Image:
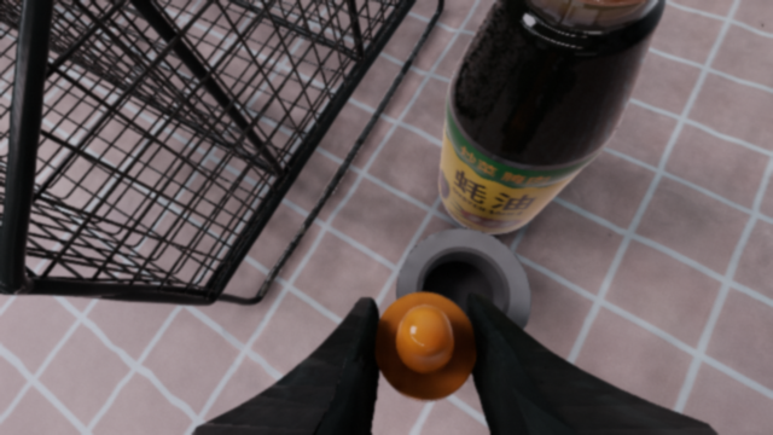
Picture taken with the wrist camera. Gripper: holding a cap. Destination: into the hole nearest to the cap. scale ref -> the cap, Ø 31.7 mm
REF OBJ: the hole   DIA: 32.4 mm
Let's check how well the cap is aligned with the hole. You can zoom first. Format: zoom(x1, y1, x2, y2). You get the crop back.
zoom(270, 115, 590, 435)
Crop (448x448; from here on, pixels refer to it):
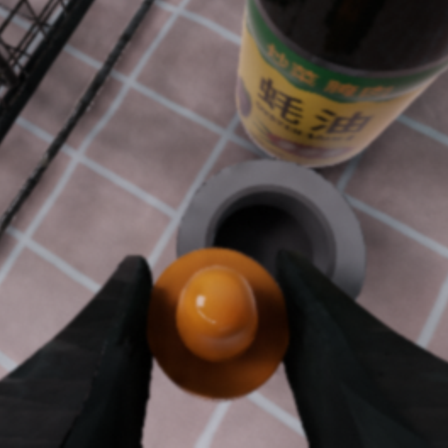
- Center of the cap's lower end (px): (215, 327)
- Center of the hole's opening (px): (269, 247)
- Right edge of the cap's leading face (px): (282, 328)
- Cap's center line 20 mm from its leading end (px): (216, 318)
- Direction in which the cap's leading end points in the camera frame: [0.09, 0.44, 0.89]
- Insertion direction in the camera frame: [0.10, 0.29, 0.95]
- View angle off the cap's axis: 5°
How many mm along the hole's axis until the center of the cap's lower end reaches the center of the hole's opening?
Hard to tell when looking along the axis: about 11 to 26 mm. A look from the side would help.
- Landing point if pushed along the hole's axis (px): (215, 323)
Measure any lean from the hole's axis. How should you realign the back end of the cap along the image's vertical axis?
Tilt it down
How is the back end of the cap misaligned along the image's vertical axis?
Tilted up
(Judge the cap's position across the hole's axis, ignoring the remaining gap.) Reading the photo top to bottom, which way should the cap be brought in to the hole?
Toward the top
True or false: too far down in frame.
True
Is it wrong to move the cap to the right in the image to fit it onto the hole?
No
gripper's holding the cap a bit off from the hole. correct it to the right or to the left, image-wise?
to the right
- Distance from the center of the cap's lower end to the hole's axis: 25 mm
